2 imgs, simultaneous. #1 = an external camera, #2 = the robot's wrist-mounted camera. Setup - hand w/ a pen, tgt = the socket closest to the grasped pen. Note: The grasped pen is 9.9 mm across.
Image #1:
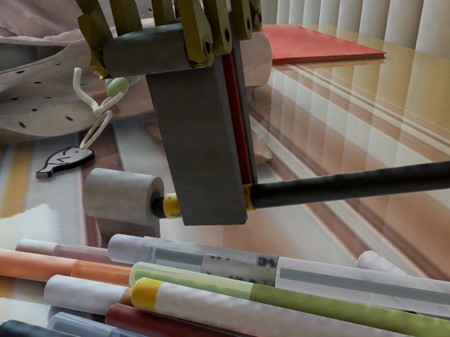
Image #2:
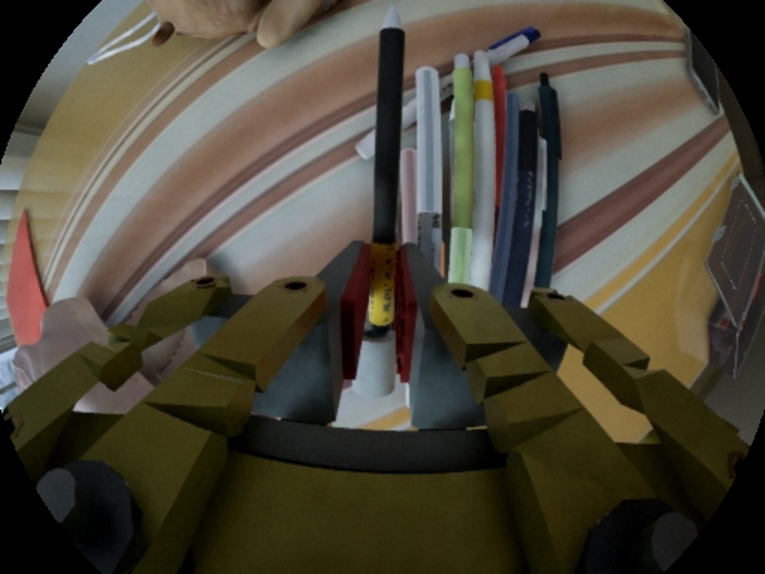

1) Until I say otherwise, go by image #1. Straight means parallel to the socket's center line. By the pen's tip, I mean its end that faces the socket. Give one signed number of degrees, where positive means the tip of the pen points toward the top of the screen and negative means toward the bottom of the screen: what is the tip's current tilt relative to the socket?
-14
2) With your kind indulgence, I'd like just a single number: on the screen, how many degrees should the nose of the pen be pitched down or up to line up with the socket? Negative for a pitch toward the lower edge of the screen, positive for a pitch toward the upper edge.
+14°
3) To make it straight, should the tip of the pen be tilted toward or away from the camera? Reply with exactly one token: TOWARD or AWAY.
TOWARD
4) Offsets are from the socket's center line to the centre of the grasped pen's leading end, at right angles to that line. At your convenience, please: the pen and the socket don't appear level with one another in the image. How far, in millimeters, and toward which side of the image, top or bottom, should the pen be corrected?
Toward the top, 3 mm
